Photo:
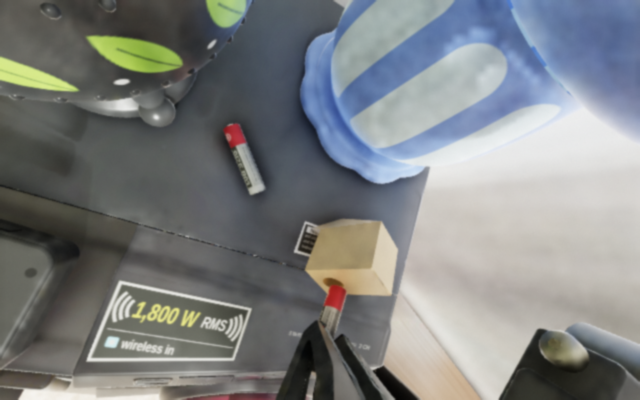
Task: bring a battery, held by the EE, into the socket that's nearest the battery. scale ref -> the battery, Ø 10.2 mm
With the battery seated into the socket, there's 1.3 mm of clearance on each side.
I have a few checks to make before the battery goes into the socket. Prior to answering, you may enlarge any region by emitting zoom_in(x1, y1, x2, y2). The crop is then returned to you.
zoom_in(280, 250, 380, 350)
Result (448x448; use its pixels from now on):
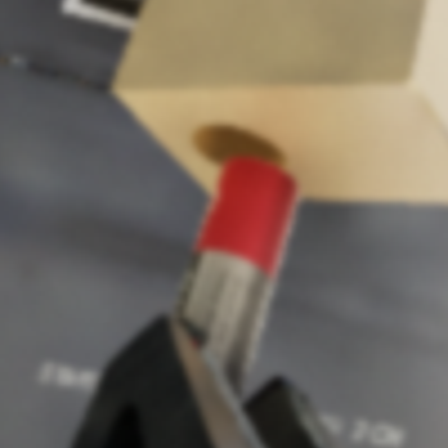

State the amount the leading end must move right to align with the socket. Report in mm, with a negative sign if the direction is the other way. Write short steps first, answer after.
Leading end at (264, 166), socket at (239, 151)
Gap along the axis ≈ 0.6 mm
Pushed straight in, it lands at (265, 162)
Its miss has a component of 29.0 px right
Scale that way ≈ 7.89 px/mm
Offset = 29.0 / 7.89 = 3.7 mm
So: -3.7

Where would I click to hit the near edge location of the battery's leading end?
(269, 150)

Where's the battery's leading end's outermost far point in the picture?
(259, 182)

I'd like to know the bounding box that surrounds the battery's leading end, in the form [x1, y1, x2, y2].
[227, 146, 302, 187]

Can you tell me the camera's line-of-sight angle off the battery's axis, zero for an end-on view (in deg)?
66

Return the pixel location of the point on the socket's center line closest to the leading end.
(237, 155)
